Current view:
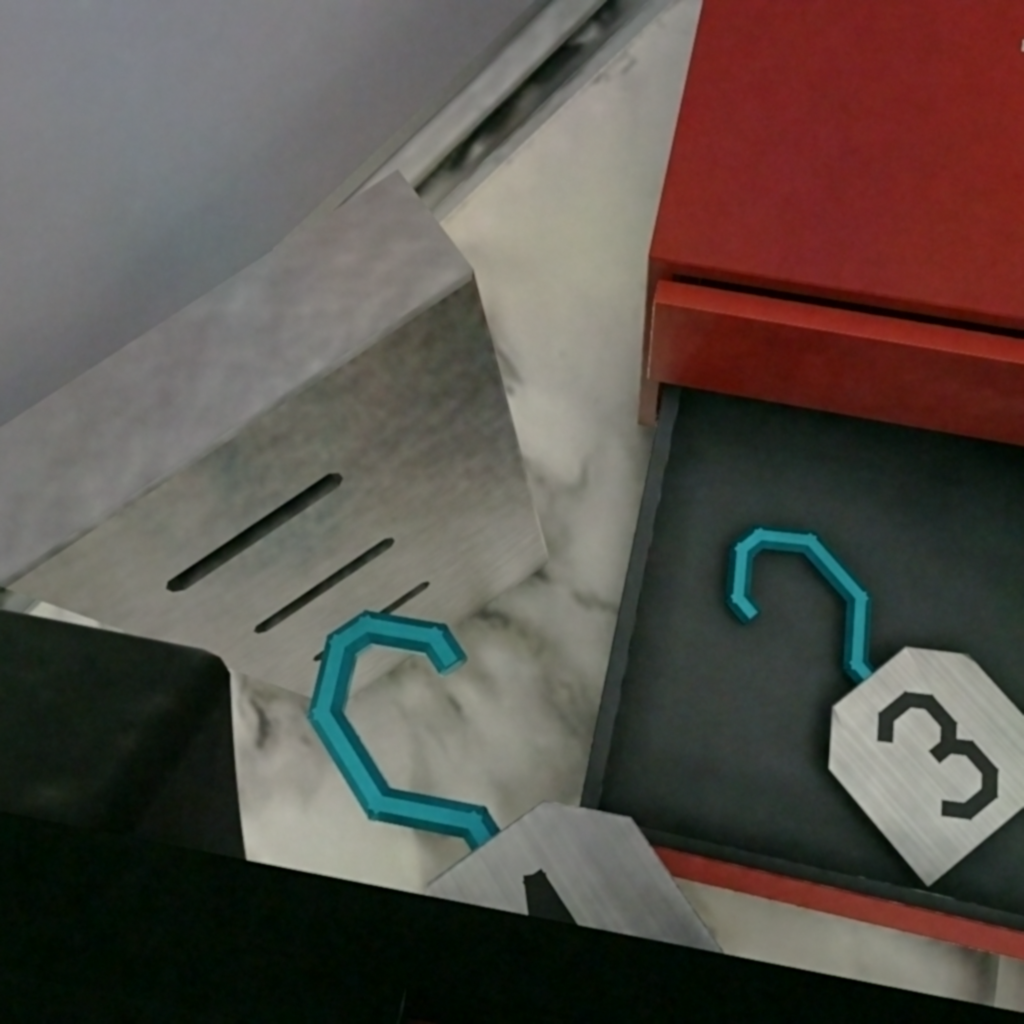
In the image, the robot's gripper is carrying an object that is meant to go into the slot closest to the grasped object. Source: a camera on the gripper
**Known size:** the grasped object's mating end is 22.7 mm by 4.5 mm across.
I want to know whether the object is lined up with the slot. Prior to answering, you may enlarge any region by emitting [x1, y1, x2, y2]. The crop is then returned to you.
[80, 474, 630, 1024]
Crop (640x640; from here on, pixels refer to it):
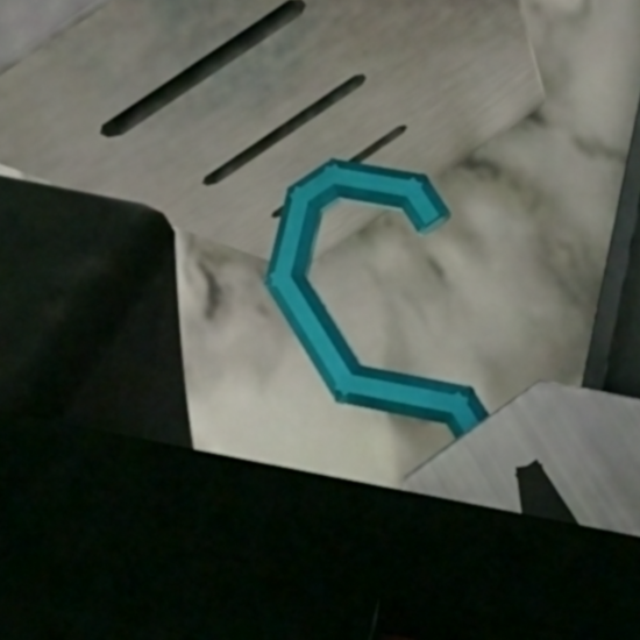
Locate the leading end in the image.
(310, 174)
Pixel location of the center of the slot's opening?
(285, 129)
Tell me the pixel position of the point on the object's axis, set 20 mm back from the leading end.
(400, 313)
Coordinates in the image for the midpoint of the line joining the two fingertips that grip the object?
(592, 539)
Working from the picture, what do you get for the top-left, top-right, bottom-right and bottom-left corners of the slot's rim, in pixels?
(197, 181), (360, 70), (369, 80), (211, 187)
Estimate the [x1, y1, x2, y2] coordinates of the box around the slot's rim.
[197, 70, 369, 187]
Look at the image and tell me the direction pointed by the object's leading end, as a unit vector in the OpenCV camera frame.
[-0.56, -0.77, 0.30]
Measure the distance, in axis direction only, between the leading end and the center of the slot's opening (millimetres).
7
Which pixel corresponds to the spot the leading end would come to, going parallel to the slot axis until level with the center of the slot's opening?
(281, 127)
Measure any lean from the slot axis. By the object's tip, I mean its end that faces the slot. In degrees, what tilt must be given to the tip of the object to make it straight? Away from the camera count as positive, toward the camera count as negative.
-3°
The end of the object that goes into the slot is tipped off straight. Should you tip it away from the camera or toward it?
toward
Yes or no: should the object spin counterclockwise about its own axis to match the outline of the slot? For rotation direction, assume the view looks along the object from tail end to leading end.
Yes
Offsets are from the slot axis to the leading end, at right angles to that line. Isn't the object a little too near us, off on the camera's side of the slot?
Yes
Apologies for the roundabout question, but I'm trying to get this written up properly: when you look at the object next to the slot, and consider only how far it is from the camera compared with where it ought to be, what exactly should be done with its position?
Move it farther from the camera
